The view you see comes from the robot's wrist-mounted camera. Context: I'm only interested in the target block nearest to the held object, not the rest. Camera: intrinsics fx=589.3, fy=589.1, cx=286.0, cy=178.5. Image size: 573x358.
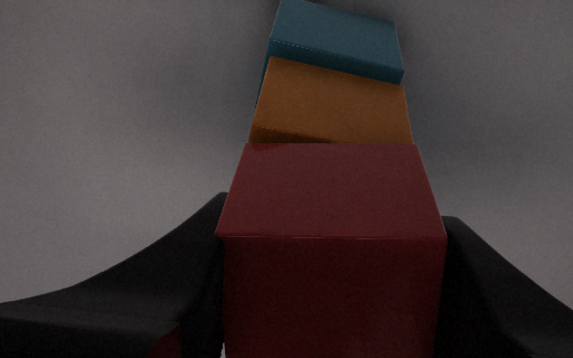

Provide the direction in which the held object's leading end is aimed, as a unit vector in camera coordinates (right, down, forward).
[0.07, -0.45, 0.89]

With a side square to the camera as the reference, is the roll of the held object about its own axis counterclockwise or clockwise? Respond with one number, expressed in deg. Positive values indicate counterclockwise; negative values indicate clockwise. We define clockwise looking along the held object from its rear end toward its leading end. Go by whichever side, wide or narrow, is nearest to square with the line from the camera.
0

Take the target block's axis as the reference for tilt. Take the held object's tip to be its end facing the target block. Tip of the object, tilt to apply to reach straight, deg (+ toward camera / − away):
8°

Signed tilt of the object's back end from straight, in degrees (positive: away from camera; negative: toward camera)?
-8°

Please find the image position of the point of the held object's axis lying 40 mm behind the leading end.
(327, 325)

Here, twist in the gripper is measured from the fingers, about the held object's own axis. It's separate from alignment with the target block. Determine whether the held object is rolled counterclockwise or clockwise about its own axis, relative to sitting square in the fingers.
Counterclockwise

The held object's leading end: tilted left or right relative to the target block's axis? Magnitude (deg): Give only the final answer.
0 degrees

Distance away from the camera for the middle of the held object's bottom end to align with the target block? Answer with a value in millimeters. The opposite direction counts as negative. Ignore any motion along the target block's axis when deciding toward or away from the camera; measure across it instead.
1

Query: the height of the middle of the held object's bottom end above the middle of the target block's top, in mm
5 mm

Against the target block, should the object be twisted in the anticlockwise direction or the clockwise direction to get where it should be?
clockwise

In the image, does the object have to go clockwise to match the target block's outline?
Yes.

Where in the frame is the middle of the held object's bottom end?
(328, 216)

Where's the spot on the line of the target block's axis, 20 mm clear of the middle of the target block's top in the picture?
(311, 259)

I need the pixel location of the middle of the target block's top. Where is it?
(315, 206)

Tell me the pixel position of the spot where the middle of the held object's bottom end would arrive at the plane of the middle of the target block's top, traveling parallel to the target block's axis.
(329, 205)

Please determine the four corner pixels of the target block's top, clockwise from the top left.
(251, 121), (418, 158), (370, 277), (226, 247)

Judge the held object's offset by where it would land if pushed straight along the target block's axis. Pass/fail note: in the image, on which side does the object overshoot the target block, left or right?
Right

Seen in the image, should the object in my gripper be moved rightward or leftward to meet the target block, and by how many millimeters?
Leftward, 3 mm
